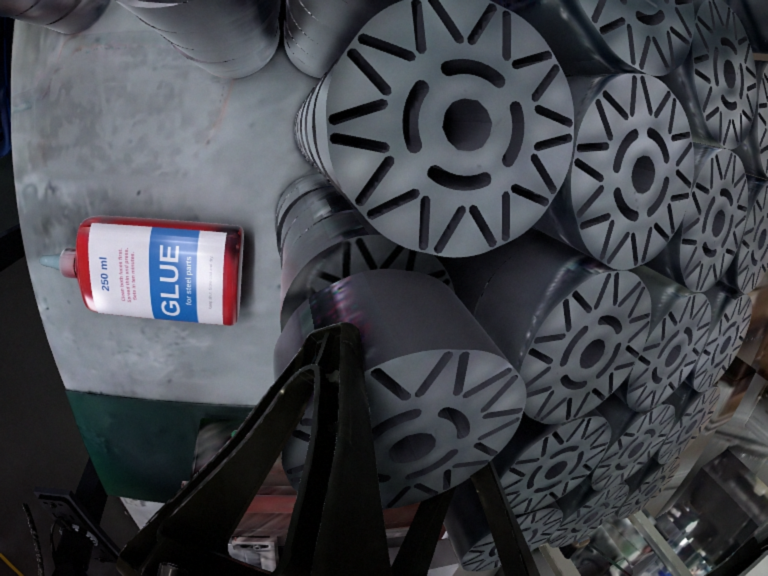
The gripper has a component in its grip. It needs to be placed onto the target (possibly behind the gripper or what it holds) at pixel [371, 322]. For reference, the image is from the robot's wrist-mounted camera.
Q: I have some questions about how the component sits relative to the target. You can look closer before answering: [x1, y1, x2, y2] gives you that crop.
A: [230, 170, 540, 480]
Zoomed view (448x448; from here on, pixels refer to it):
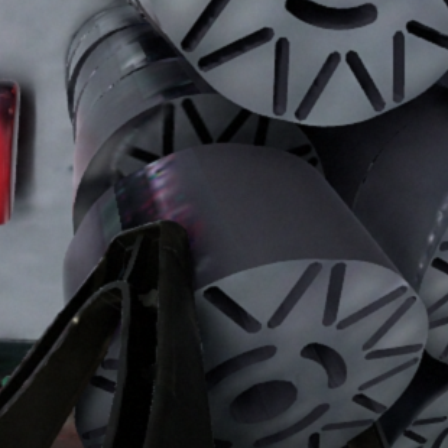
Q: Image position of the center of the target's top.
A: (205, 220)
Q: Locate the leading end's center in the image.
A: (212, 275)
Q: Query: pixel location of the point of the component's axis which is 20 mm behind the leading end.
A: (234, 331)
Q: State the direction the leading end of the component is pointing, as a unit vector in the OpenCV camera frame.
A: [-0.27, -0.49, 0.83]
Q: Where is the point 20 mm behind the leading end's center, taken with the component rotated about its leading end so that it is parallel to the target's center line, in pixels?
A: (232, 324)
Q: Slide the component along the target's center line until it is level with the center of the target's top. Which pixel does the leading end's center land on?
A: (195, 232)
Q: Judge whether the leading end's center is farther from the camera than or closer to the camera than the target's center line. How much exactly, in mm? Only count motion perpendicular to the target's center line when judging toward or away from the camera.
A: 2.3 mm farther
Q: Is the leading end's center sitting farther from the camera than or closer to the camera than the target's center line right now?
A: farther
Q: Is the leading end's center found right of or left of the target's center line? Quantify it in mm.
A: 3.9 mm left
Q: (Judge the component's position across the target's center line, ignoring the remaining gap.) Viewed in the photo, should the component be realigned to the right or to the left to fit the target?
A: Right
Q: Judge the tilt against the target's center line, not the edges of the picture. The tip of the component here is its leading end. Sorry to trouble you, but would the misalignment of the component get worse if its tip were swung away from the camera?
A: No
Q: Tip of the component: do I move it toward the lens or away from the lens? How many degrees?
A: Away from the lens, 7°
